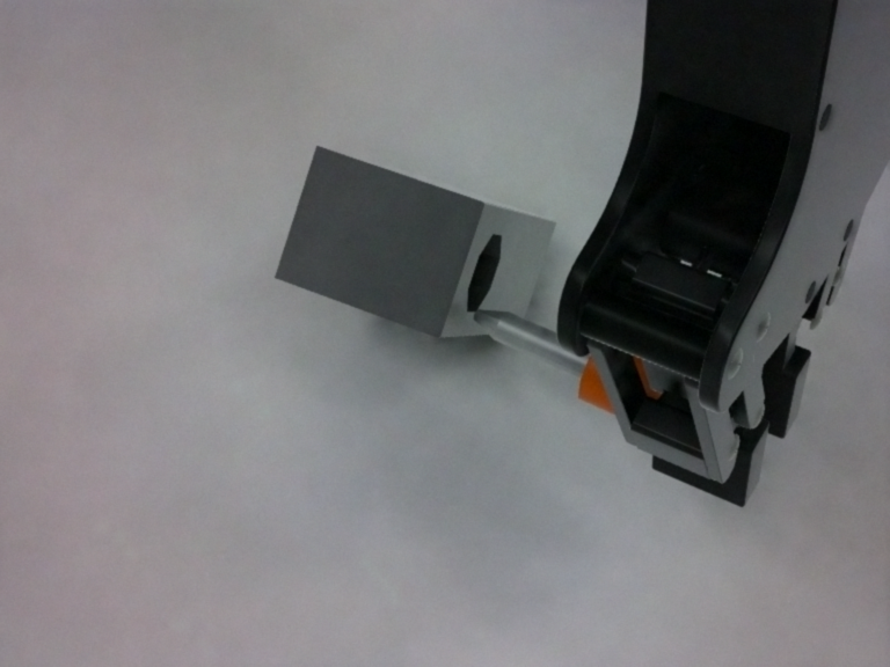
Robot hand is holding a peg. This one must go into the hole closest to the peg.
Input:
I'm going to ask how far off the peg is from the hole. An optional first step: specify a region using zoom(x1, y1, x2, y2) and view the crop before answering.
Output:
zoom(450, 120, 800, 470)
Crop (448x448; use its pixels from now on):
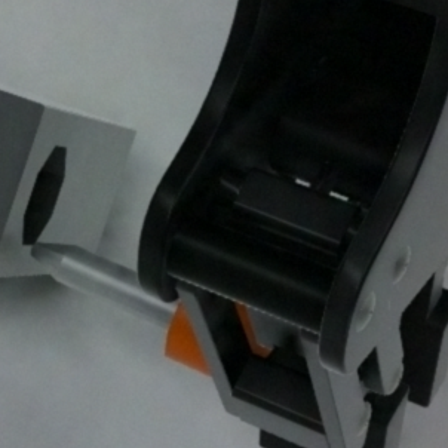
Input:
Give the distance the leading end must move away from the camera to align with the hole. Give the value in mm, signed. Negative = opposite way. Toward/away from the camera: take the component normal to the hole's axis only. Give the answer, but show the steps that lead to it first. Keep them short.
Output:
Leading end at [32, 248], hole at [44, 196]
Gap along the axis ≈ 2.2 mm
Pushed straight in, it lands at [19, 243]
Its miss has a component of 7.4 px nearer to the camera
Scale that way ≈ 1.65 px/mm
Offset = 7.4 / 1.65 = 4.5 mm
Answer: 4.5
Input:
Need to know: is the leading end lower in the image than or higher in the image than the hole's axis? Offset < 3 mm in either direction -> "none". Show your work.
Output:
Leading end at [32, 248], hole at [44, 196]
Gap along the axis ≈ 2.2 mm
Pushed straight in, it lands at [19, 243]
Its miss has a component of 52.7 px toward the bottom of the picture
Scale that way ≈ 6.45 px/mm
Offset = 52.7 / 6.45 = 8.2 mm
Answer: Lower
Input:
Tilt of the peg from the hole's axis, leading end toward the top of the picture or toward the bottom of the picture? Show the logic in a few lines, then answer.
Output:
Leading end at [32, 248]
30 mm back along its center line: [208, 325]
If it were straight, that would be at [215, 314]
The difference has a component of 13.3 px toward the bottom of the picture
At about 6.71 px/mm, that's 13.3 / 6.71 = 2.0 mm
Its back end leans asin(2.0 / 30) = 4° that way, so its leading end points toward the top of the picture
Answer: Up
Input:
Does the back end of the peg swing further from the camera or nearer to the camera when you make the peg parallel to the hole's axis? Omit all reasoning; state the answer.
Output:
Further
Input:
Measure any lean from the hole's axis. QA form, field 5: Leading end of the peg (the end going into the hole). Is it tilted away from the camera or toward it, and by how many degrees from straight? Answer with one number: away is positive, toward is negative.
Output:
3°
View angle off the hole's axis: 75°
